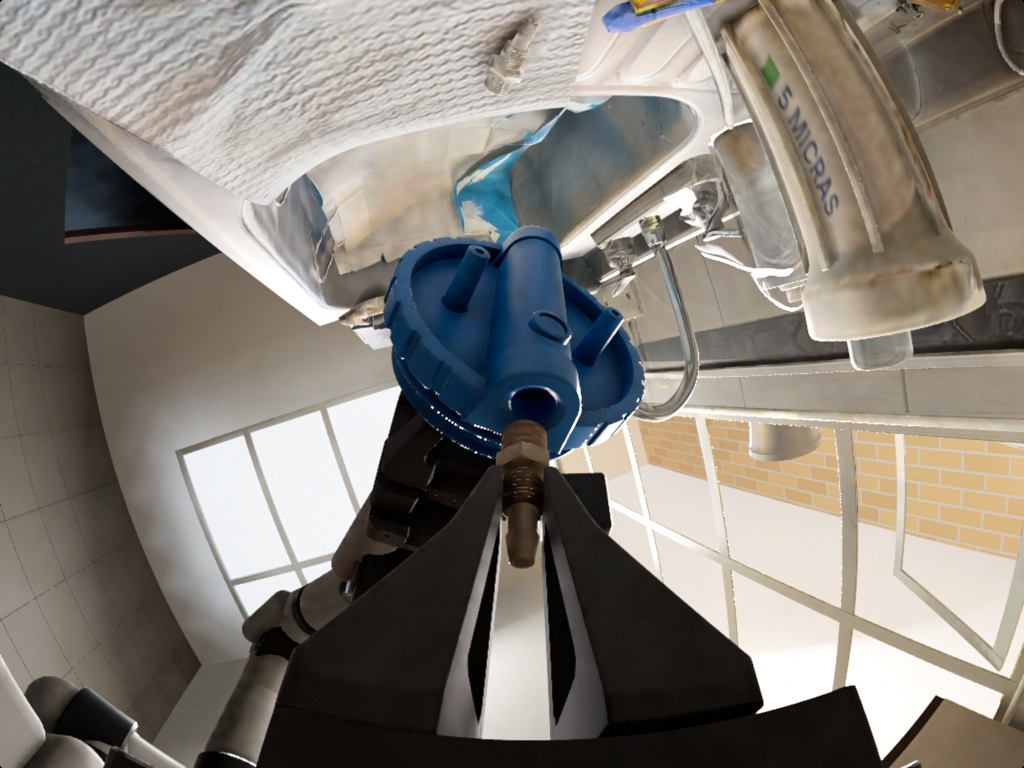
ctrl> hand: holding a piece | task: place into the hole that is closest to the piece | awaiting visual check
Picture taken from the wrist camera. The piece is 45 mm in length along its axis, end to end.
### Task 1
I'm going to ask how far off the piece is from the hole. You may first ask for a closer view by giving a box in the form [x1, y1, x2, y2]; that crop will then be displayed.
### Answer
[320, 380, 630, 690]
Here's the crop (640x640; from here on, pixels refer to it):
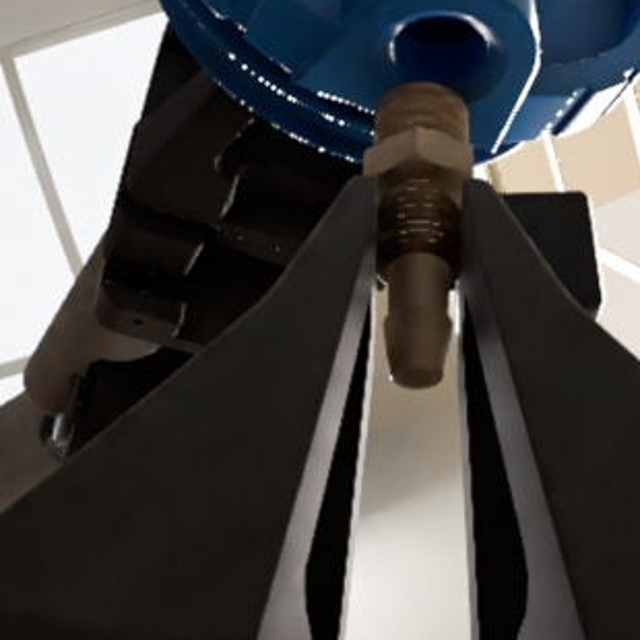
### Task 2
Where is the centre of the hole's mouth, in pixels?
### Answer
(439, 62)
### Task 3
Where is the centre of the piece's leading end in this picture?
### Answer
(421, 114)
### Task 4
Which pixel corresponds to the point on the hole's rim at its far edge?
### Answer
(438, 104)
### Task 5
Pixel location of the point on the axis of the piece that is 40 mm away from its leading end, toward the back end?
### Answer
(417, 345)
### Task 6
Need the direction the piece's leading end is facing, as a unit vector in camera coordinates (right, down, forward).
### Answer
[0.03, -0.57, 0.82]
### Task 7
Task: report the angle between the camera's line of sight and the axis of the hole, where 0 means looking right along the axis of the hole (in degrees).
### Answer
45°
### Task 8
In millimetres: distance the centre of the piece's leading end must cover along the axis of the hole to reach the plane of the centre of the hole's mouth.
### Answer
1.7 mm
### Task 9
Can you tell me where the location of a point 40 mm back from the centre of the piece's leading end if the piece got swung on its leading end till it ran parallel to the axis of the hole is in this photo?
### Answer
(416, 364)
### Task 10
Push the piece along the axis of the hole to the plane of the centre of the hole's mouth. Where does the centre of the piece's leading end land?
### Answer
(421, 105)
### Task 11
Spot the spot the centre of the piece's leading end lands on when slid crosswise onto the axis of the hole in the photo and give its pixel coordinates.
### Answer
(439, 70)
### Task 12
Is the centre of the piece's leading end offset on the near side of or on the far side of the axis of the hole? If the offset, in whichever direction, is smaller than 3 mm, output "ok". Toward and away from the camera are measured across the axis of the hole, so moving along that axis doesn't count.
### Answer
far side
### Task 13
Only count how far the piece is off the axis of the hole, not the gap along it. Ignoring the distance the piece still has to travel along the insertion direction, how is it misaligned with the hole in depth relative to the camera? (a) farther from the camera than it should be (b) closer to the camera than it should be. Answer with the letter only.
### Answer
a
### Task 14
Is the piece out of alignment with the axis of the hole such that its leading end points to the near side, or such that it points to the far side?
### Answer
far side
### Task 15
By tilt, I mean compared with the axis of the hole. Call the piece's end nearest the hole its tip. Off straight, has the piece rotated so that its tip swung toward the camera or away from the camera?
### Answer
Away from the camera
